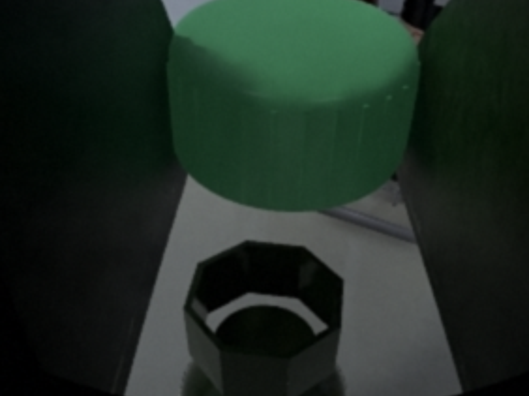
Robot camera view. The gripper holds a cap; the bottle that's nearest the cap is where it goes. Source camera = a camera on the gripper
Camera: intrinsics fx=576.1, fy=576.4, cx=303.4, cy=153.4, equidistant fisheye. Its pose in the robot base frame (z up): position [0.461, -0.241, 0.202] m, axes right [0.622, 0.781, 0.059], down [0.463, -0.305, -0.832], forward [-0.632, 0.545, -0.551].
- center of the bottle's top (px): (266, 294)
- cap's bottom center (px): (288, 133)
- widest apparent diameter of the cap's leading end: 232 px
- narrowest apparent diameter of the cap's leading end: 139 px
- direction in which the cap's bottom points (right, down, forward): [-0.06, 0.79, 0.61]
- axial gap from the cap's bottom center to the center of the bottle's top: 33 mm
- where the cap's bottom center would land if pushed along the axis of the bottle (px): (281, 281)
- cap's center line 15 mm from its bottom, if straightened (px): (293, 45)
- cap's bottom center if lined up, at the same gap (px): (270, 144)
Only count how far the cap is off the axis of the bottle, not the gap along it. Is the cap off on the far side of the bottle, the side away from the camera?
Yes
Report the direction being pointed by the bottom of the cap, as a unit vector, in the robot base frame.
[-0.06, 0.05, -1.00]
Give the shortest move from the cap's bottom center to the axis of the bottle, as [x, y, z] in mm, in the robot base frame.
[1.1, -4.3, 0.0]
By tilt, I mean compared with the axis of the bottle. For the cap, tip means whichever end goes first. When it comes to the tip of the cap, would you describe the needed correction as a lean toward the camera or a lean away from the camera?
Toward
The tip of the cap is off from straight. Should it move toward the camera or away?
toward
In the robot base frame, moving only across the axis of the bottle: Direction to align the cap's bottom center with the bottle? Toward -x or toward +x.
+x
